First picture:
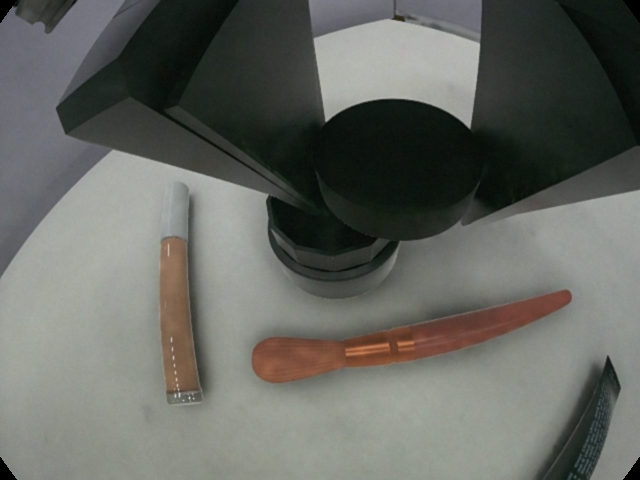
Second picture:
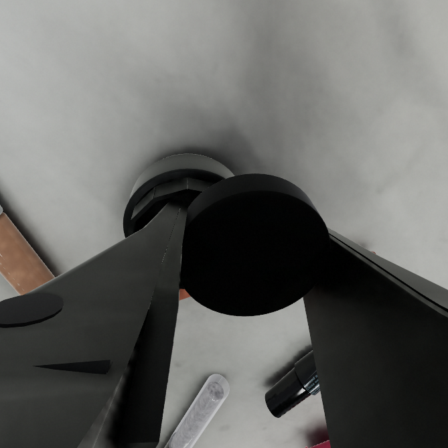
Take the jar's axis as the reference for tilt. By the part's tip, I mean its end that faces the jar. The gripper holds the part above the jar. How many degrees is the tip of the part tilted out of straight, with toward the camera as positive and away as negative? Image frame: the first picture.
-2°
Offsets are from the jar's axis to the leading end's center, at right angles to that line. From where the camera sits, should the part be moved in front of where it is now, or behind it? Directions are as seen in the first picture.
in front
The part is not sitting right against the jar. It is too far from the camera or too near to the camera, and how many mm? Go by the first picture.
Too far from the camera, by 6.1 mm.
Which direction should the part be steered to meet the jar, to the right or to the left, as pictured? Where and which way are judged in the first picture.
It should be steered to the left.
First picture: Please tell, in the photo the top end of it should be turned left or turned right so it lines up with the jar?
right
